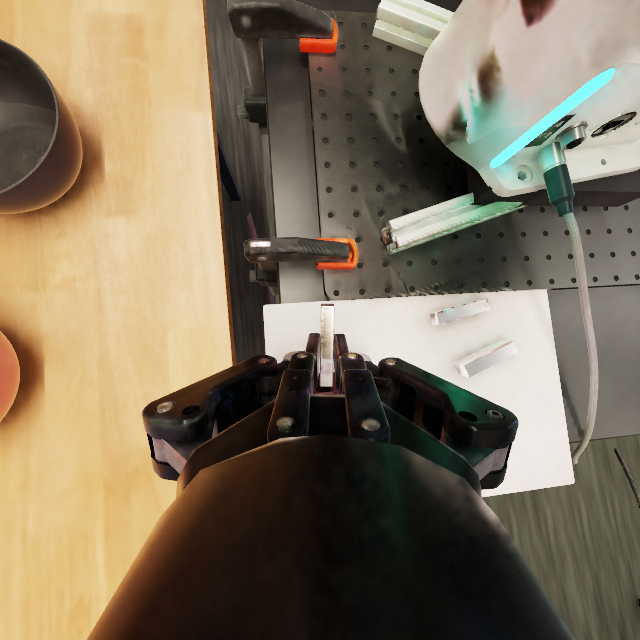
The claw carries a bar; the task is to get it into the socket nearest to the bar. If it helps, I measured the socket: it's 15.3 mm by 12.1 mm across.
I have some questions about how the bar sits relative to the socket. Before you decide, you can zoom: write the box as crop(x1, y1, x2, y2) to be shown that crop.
crop(280, 340, 380, 440)
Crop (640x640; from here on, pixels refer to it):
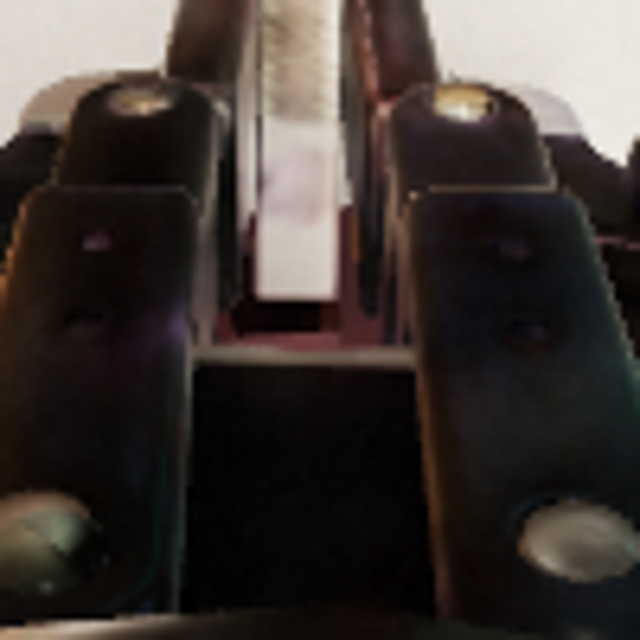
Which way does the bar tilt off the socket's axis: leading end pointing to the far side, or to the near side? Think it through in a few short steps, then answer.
Leading end at (295, 279)
30 mm back along its center line: (299, 22)
If it were straight, that would be at (298, 42)
The difference has a component of 24.0 px to the far side
At about 4.38 px/mm, that's 24.0 / 4.38 = 5.5 mm
Its rear end leans asin(5.5 / 30) = 11° that way, so its leading end points to the near side
Answer: Near side
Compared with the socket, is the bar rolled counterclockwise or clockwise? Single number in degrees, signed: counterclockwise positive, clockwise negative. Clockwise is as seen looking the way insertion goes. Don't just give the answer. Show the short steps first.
Across its leading end, its midline runs from (254, 279) to (335, 280)
Matched to the socket, that would run from (254, 281) to (335, 278)
So it's rolled about 8° clockwise
Answer: -8
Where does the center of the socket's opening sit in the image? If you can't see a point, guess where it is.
(280, 290)
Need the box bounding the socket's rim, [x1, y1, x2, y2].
[219, 247, 345, 338]
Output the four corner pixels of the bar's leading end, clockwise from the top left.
(254, 257), (333, 258), (337, 303), (254, 302)
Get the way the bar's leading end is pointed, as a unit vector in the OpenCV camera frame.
[-0.01, 0.98, 0.20]
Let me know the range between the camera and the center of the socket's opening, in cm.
19.2 cm
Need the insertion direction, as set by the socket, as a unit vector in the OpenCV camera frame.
[0.00, 0.93, 0.38]
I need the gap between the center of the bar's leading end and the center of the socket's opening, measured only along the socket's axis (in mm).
1.3
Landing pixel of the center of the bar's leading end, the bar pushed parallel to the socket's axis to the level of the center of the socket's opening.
(295, 289)
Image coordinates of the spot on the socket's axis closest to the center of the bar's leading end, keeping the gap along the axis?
(280, 281)
